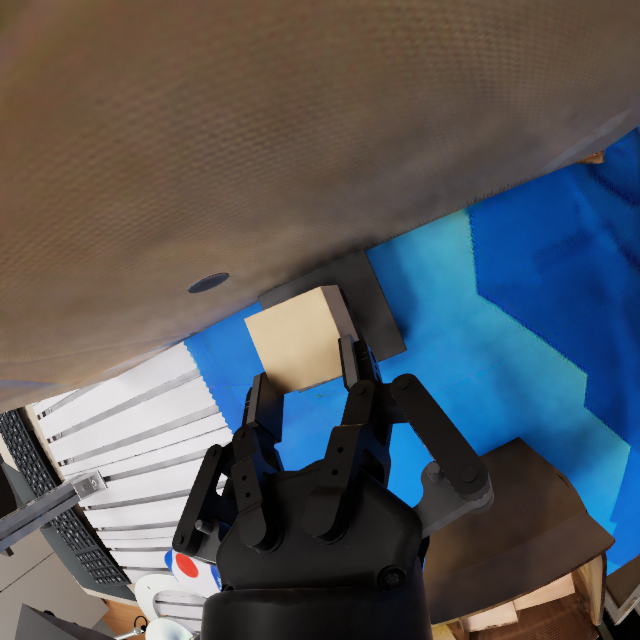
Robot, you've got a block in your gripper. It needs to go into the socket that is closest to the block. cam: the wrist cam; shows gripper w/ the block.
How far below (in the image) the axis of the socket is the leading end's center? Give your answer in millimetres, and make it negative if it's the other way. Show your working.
Leading end at (318, 331), socket at (324, 332)
Gap along the axis ≈ 19.0 mm
Pushed straight in, it lands at (322, 328)
Its miss has a component of 4.4 px toward the top of the picture
Scale that way ≈ 1.34 px/mm
Offset = 4.4 / 1.34 = 3.3 mm
Answer: -3.3

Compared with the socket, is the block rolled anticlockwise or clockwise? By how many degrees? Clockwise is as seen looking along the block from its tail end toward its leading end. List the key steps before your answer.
Across its leading end, its midline runs from (304, 298) to (331, 363)
Matched to the socket, that would run from (303, 298) to (332, 363)
So it's rolled about 2° clockwise
Answer: 2° clockwise

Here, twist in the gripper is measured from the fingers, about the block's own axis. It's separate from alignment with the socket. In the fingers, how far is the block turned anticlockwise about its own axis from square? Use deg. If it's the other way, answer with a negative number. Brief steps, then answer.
Across its leading end, its midline runs from (304, 298) to (331, 363)
Square in the fingers, that would run from (302, 299) to (333, 363)
So it's rolled about 4° clockwise
Answer: -4

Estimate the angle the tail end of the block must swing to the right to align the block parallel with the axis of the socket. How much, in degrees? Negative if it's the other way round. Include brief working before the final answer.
Leading end at (318, 331)
30 mm back along its center line: (306, 338)
If it were straight, that would be at (309, 336)
The difference has a component of 3.2 px to the left
At about 1.64 px/mm, that's 3.2 / 1.64 = 2.0 mm
Its tail end leans asin(2.0 / 30) = 4° that way, so its leading end points to the right
Answer: 4

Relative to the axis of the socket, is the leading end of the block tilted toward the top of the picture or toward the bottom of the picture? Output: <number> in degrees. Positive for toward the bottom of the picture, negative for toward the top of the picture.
-2

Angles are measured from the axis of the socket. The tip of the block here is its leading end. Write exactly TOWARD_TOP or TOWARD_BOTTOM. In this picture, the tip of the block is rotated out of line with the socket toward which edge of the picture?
TOWARD_TOP

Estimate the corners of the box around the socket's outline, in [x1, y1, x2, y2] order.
[281, 288, 369, 375]

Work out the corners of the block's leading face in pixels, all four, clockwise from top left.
(274, 311), (337, 284), (363, 352), (300, 374)

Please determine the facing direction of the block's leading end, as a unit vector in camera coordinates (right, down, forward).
[0.23, -0.12, 0.97]

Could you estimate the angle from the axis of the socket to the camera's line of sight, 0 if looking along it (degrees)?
11

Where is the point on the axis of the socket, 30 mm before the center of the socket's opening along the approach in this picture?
(317, 338)

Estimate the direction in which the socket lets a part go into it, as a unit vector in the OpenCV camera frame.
[0.17, -0.07, 0.98]
